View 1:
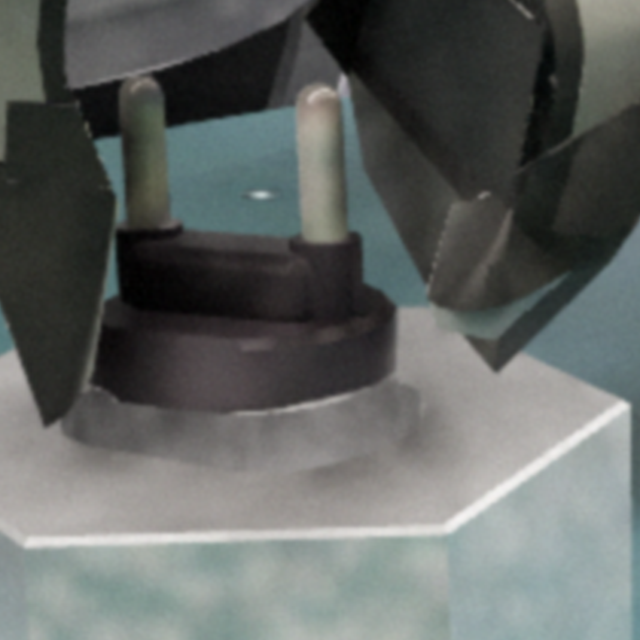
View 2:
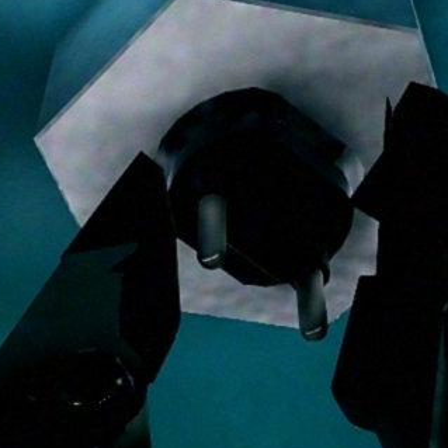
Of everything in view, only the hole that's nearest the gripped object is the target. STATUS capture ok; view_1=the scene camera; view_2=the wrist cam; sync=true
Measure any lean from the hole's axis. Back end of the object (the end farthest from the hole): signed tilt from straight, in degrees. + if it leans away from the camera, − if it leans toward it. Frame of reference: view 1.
4°
